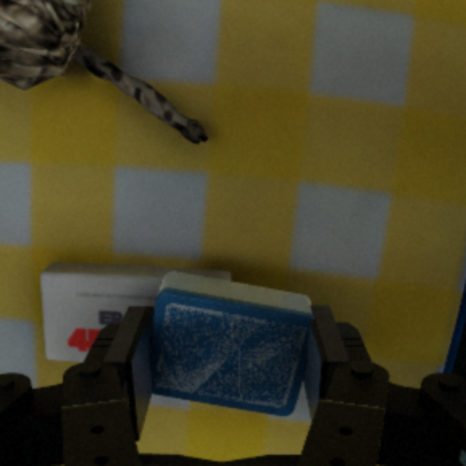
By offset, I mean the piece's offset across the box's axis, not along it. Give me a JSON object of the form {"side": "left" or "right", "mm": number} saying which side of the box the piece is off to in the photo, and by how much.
{"side": "right", "mm": 28.8}
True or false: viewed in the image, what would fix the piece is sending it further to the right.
False
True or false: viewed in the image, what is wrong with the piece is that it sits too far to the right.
True
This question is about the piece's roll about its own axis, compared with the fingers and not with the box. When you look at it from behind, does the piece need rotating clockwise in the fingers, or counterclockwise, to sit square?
counterclockwise
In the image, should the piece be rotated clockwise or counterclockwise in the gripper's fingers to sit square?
counterclockwise
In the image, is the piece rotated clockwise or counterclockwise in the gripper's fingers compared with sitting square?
clockwise
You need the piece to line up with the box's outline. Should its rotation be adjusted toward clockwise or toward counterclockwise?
It should be adjusted toward counterclockwise.
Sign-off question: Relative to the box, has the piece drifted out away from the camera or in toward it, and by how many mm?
In toward the camera, 8.5 mm
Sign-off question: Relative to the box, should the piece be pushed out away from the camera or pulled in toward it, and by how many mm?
Out away from the camera, 8.5 mm
